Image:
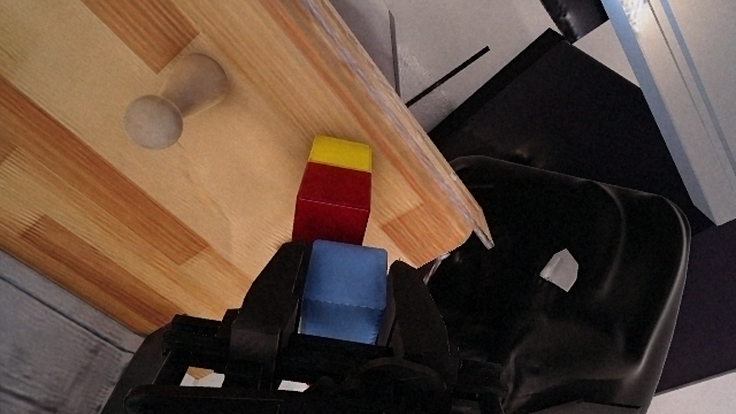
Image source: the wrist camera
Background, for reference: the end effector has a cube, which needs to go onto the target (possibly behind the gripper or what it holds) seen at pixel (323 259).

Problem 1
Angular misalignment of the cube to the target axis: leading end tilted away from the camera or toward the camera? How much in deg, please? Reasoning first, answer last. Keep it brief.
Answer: Leading end at (347, 266)
20 mm back along its center line: (342, 306)
If it were straight, that would be at (343, 302)
The difference has a component of 4.8 px away from the camera
At about 1.79 px/mm, that's 4.8 / 1.79 = 2.7 mm
Its rear end leans asin(2.7 / 20) = 8° that way, so its leading end points toward the camera
Final answer: 8° toward
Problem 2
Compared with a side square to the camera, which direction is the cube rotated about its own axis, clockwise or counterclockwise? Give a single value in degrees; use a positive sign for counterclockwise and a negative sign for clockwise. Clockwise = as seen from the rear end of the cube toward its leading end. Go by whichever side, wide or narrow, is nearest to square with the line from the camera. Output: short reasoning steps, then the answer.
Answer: Across its leading end, its midline runs from (312, 261) to (381, 271)
Square to the camera, that would run from (312, 262) to (381, 270)
So it's rolled about 2° clockwise
Final answer: -2
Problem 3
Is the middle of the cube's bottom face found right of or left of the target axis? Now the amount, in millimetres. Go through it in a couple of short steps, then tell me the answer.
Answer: Leading end at (347, 266), target at (323, 259)
Gap along the axis ≈ 3.9 mm
Pushed straight on, it lands at (347, 260)
Its miss has a component of 23.8 px right
Scale that way ≈ 2.32 px/mm
Offset = 23.8 / 2.32 = 10.3 mm
Final answer: 10.3 mm right
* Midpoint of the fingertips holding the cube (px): (347, 275)
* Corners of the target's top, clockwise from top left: (296, 195), (371, 209), (346, 311), (283, 302)
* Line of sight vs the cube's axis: 50°
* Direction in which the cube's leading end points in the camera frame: [0.05, -0.67, 0.74]
